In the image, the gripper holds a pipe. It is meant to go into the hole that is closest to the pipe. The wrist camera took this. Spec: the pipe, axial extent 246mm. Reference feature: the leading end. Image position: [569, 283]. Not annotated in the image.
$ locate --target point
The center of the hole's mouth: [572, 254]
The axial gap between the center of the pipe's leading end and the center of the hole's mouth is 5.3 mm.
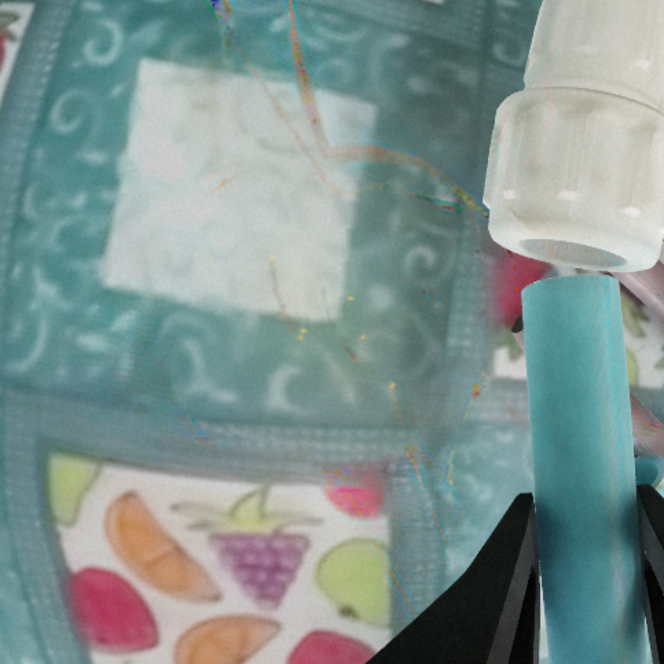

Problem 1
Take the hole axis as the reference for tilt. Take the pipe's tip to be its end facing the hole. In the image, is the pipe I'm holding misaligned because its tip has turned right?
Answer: No

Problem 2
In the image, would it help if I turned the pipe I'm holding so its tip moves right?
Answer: Yes

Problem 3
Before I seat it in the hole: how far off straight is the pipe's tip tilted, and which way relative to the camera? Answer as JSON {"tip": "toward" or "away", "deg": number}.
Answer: {"tip": "away", "deg": 7}

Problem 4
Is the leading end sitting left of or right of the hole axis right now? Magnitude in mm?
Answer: 0.5 mm right

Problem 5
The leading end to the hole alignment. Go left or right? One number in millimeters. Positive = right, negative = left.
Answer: -0.5

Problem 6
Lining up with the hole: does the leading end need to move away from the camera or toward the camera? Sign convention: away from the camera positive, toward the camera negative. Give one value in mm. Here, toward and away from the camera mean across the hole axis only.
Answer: -6.2

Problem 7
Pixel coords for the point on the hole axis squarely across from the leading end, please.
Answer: [568, 279]

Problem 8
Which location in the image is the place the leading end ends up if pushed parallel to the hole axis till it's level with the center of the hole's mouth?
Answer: [573, 259]

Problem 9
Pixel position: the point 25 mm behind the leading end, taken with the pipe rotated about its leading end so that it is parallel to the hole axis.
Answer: [549, 399]
